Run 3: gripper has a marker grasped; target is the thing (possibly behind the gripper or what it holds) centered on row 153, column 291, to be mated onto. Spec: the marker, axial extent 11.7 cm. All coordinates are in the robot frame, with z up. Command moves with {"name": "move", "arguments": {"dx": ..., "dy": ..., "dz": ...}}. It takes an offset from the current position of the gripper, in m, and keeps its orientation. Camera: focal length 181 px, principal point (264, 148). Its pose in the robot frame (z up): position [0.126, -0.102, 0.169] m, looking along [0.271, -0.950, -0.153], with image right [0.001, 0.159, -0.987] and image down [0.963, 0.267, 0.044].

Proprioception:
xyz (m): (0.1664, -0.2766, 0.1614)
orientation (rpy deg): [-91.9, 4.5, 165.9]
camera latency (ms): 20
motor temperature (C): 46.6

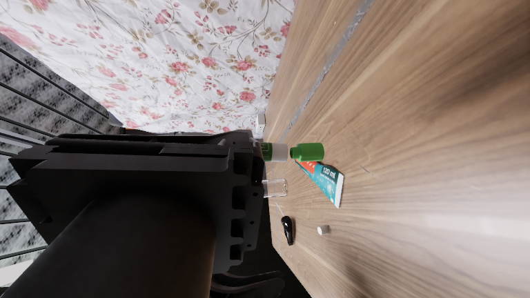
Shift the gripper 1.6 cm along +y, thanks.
{"name": "move", "arguments": {"dx": 0.0000, "dy": 0.0160, "dz": 0.0000}}
